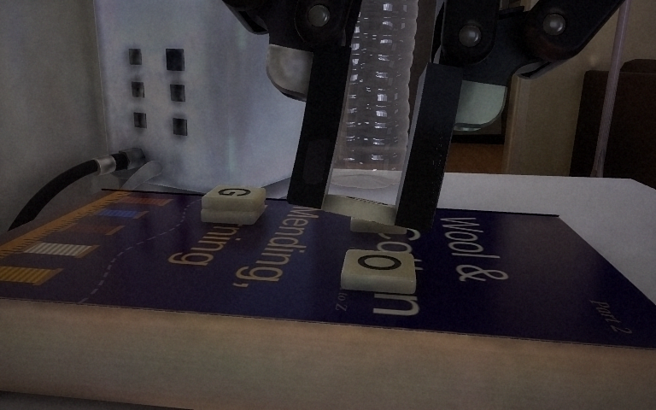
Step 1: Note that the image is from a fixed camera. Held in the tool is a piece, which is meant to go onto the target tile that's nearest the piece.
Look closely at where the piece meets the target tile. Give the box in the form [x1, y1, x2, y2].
[250, 100, 450, 300]
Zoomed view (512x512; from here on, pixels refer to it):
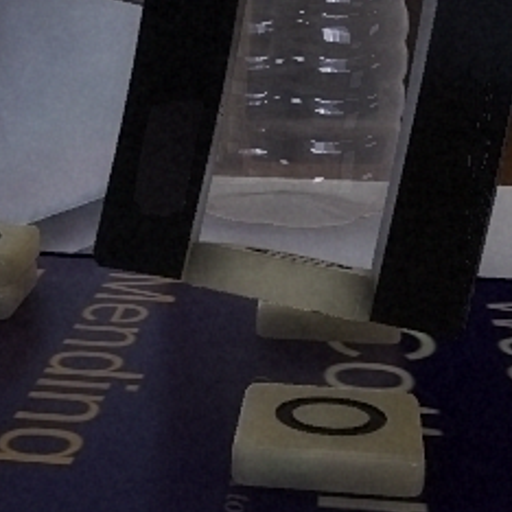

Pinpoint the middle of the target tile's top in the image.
(330, 416)

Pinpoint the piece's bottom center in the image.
(290, 299)

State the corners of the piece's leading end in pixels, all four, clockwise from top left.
(176, 282), (229, 279), (396, 315), (363, 322)

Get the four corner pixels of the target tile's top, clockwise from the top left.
(245, 378), (419, 389), (427, 459), (230, 445)

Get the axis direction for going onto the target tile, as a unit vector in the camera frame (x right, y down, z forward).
[-0.03, 0.96, 0.27]

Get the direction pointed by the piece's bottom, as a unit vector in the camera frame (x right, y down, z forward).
[-0.19, 0.98, 0.06]

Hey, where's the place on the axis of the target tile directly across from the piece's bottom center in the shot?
(336, 306)

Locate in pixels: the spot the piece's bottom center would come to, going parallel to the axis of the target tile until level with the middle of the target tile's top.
(285, 408)

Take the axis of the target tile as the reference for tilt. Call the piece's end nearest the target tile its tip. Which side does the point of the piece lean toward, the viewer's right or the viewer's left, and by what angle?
The viewer's left, 8.1°

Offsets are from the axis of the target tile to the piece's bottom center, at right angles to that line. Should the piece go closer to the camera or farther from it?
Closer

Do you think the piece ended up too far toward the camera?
No

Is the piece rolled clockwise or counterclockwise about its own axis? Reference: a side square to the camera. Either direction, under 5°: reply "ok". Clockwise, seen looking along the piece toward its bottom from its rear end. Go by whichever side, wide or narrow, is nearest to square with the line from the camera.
clockwise

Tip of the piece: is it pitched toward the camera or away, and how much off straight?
Toward, 12.7°

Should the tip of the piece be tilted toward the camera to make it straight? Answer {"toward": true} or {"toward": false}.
{"toward": false}

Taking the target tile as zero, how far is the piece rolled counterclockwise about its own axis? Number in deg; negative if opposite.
-12.4

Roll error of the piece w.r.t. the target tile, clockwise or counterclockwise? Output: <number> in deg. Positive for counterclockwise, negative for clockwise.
-12.4
